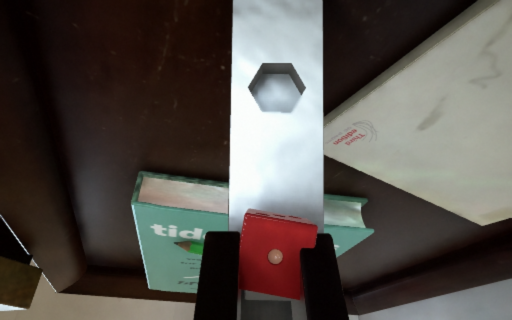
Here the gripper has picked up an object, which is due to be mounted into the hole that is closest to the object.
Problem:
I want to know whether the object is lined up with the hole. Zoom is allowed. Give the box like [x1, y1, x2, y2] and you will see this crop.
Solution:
[200, 120, 400, 320]
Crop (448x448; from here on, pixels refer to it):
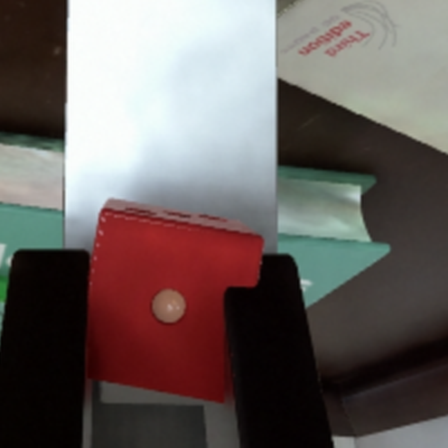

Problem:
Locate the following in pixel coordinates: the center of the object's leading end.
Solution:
(162,277)

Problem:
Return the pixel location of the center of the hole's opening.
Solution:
(169,333)

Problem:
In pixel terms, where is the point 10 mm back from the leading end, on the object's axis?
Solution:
(166,295)

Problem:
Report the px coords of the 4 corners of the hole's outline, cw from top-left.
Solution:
(101,262), (237,264), (237,405), (99,402)

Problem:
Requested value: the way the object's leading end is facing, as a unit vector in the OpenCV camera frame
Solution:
[0.01, 0.08, 1.00]

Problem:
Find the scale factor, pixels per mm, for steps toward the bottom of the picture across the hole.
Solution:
8.8

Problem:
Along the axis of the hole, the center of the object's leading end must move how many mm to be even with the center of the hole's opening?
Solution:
Can't tell exactly from nearly end-on: about 5 to 16 mm. A side view would settle it.

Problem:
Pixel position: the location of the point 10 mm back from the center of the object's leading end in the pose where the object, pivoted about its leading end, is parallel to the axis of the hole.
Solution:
(166,295)

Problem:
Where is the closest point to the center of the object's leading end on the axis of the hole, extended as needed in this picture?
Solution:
(172,351)

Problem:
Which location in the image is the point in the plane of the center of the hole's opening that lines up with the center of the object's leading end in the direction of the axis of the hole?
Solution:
(160,266)

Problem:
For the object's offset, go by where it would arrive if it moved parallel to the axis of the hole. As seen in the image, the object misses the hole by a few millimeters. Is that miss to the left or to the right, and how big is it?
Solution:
To the left, 0.9 mm

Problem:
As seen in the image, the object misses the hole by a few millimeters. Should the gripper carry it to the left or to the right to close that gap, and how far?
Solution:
To the right, 0.9 mm

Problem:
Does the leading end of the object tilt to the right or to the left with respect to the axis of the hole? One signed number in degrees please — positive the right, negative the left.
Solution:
0

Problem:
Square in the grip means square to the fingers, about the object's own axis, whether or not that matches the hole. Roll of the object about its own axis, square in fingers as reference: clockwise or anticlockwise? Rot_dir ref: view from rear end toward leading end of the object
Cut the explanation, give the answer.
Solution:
Clockwise

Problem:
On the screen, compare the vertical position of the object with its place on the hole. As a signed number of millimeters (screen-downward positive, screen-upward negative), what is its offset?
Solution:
-7.6 mm

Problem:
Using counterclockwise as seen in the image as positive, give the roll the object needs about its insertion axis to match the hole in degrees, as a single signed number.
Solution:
9
